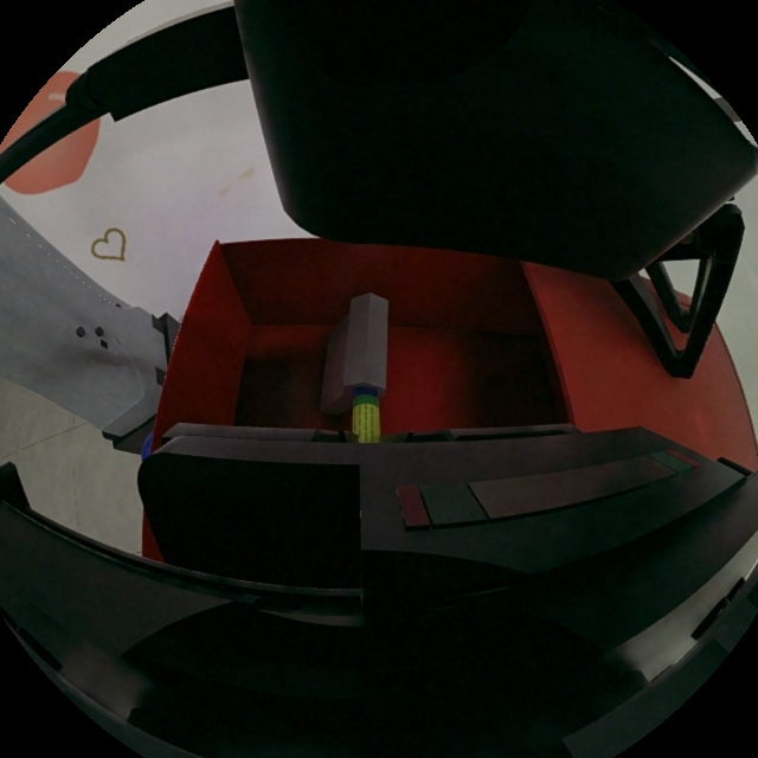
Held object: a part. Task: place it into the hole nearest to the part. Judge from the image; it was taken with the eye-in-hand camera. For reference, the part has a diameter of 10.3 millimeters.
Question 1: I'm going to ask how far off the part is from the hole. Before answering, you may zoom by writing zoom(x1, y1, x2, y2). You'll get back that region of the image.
zoom(300, 380, 420, 500)
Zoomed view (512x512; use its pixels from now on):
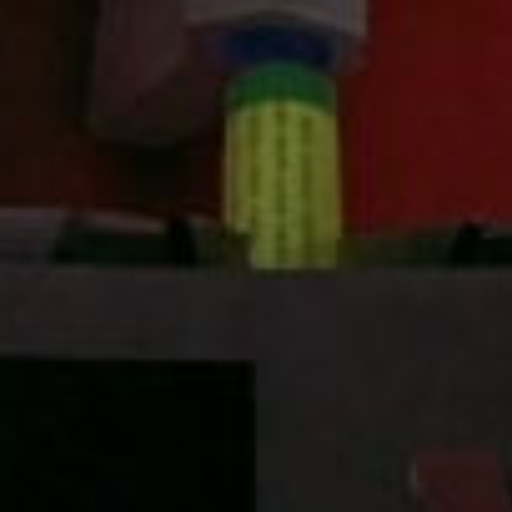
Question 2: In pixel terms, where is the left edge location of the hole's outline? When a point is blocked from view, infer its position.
[213, 47]
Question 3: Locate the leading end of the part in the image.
[280, 79]
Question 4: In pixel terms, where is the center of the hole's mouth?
[273, 51]
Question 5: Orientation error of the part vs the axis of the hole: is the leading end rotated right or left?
Left
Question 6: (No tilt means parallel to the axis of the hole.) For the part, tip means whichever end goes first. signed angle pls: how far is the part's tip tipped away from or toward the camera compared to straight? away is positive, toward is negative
+10°
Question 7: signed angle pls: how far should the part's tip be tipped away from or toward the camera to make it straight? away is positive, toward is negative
-10°
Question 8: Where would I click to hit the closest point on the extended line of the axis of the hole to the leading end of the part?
[272, 72]
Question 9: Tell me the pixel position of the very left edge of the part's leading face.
[226, 78]
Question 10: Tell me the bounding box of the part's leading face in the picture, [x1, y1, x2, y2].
[226, 50, 334, 106]
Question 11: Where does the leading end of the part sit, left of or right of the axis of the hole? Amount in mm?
Right, 0.8 mm
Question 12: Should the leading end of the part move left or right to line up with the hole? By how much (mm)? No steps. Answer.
Left, 0.8 mm
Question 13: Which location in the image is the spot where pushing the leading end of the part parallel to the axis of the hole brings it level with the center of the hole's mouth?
[281, 57]
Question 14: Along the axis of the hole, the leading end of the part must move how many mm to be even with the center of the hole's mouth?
2.2 mm
